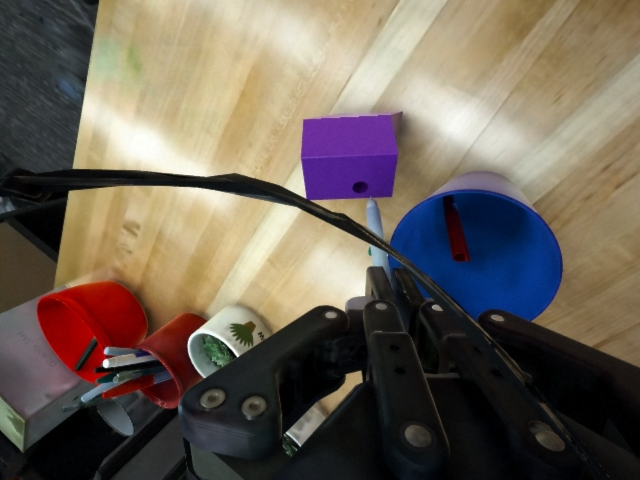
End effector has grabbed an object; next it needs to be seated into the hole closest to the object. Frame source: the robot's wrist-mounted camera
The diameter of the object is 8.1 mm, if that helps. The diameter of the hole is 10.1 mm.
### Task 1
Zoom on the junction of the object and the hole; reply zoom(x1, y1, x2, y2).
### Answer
zoom(320, 160, 420, 260)
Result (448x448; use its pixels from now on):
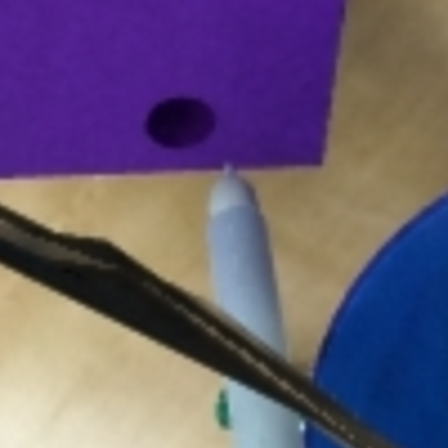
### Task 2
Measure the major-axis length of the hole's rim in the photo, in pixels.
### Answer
71 px
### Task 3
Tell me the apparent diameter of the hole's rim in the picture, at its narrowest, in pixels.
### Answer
51 px
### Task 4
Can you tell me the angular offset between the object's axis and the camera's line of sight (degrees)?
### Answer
38°
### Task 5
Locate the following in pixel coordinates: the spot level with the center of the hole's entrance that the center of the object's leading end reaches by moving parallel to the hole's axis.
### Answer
(224, 129)
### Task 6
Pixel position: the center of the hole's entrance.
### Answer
(180, 123)
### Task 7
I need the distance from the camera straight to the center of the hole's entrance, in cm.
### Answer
22.5 cm
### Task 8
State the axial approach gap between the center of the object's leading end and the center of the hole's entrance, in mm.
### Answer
7 mm
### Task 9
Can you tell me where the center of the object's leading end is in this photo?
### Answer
(228, 164)
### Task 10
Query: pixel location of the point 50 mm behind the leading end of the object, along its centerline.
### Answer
(266, 427)
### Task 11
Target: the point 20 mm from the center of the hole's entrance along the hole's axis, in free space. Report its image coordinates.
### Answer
(189, 226)
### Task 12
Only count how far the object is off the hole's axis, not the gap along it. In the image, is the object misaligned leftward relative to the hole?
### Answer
No
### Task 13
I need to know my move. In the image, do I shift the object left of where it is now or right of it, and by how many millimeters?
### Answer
Left of it, 6 mm
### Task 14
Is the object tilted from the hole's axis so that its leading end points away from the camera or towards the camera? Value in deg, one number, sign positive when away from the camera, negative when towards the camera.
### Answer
7
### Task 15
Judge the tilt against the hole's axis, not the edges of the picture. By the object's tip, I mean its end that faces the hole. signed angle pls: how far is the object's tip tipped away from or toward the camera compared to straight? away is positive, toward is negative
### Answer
+7°
